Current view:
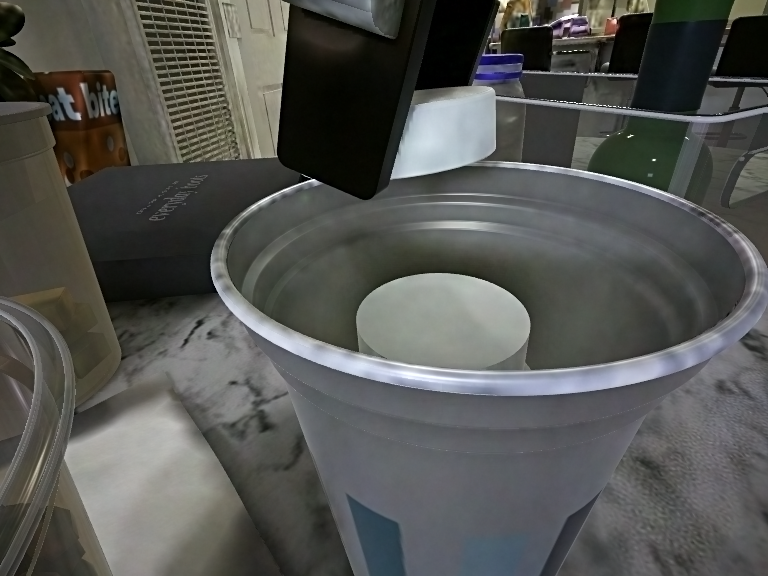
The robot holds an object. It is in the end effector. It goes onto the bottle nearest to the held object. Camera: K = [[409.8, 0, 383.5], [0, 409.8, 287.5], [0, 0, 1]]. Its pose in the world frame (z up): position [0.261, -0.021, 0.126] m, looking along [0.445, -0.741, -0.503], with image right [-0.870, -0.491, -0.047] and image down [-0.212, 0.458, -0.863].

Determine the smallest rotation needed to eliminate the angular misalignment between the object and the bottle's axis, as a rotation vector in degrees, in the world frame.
[0, -4, 0]

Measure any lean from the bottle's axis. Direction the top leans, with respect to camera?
Away from the camera.

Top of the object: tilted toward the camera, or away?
Away

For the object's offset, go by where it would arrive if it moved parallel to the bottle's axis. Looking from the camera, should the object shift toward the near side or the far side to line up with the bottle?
Near side

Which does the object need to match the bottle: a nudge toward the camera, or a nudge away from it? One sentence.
It needs a nudge toward the camera.

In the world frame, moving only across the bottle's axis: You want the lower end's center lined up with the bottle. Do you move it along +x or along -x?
-x

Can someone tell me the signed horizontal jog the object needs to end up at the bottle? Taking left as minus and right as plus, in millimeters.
+11 mm

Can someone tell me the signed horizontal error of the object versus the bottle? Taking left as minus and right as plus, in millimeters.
-11 mm

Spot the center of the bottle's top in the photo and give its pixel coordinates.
(441, 313)

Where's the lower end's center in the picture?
(395, 157)

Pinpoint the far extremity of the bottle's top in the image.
(437, 272)

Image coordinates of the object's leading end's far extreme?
(399, 140)

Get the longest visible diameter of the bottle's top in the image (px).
175 px

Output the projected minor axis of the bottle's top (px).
97 px

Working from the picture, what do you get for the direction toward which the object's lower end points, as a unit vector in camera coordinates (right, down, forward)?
[0.12, 0.87, 0.47]

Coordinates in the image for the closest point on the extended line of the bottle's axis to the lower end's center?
(444, 178)

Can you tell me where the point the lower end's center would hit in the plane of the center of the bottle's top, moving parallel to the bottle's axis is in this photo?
(399, 273)

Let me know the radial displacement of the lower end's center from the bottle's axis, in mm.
23 mm
